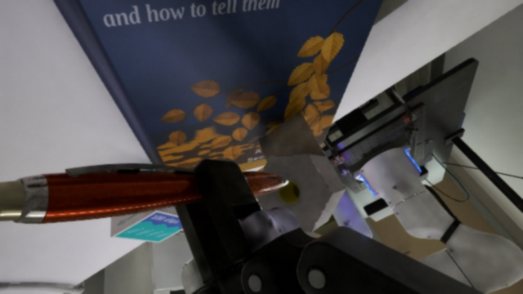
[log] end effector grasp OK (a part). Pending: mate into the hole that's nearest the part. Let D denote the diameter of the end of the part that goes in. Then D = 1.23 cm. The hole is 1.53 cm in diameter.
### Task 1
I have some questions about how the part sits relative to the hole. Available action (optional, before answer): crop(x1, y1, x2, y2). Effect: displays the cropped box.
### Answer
crop(230, 130, 330, 230)
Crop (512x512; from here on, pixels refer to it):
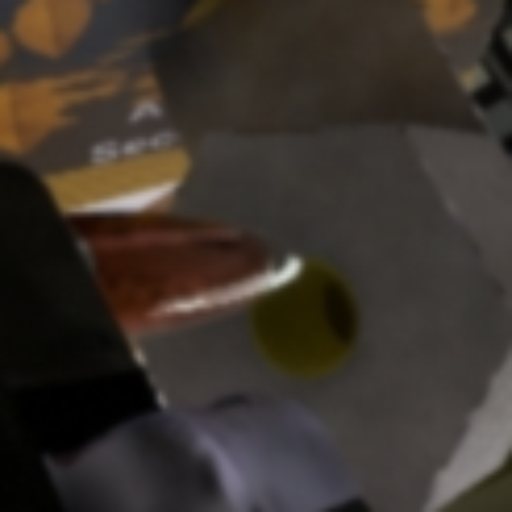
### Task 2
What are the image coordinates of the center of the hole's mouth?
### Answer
(303, 317)
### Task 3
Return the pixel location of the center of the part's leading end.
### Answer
(289, 262)
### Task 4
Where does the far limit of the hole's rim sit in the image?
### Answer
(255, 324)
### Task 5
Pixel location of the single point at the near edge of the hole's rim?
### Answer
(353, 309)
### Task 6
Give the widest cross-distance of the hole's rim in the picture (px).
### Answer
110
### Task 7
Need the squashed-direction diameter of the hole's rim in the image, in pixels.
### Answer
98
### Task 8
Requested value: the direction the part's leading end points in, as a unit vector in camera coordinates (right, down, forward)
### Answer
[0.52, 0.09, 0.85]
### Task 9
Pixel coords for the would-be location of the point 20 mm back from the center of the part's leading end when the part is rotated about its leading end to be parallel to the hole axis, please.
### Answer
(217, 270)
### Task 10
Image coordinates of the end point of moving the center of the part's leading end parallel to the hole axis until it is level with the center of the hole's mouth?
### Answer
(332, 257)
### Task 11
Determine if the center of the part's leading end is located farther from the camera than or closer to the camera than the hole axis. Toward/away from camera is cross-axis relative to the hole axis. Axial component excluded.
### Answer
Closer
